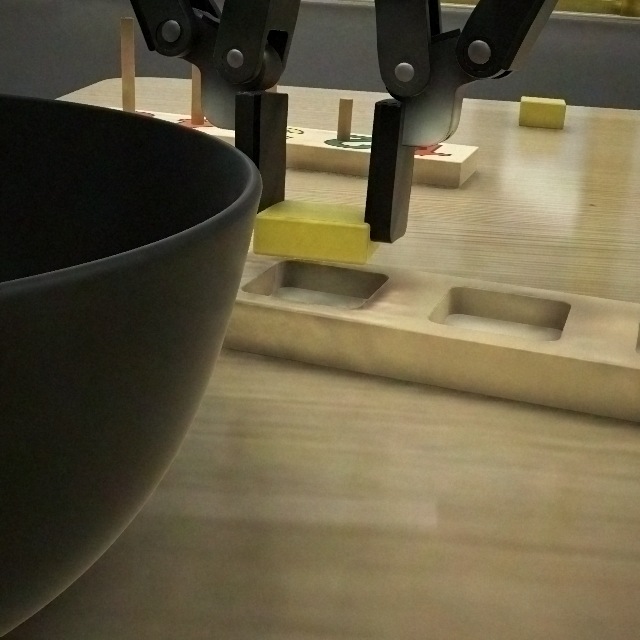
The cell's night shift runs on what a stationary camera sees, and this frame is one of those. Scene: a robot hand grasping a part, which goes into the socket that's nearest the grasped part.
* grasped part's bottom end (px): [319, 250]
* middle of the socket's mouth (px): [317, 282]
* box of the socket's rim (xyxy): [236, 258, 392, 310]
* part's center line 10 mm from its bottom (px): [321, 214]
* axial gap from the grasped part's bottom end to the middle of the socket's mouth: 9.4 mm
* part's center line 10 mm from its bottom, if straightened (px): [321, 214]
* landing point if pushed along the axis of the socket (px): [317, 282]
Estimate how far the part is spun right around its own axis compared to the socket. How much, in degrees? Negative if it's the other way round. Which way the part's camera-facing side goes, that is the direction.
7
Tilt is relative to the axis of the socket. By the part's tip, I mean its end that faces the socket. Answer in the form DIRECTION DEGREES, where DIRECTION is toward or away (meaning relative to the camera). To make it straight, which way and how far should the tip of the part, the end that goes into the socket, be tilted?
away 4
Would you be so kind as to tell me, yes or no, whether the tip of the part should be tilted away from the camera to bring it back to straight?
Yes
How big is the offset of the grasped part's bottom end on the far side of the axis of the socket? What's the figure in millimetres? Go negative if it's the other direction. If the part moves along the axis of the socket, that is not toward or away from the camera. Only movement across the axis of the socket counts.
-0.3
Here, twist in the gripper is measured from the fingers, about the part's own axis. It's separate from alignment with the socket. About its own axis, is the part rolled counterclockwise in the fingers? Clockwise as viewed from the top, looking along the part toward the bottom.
yes
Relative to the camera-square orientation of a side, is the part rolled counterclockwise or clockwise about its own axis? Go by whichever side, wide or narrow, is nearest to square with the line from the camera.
clockwise
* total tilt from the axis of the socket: 4 degrees
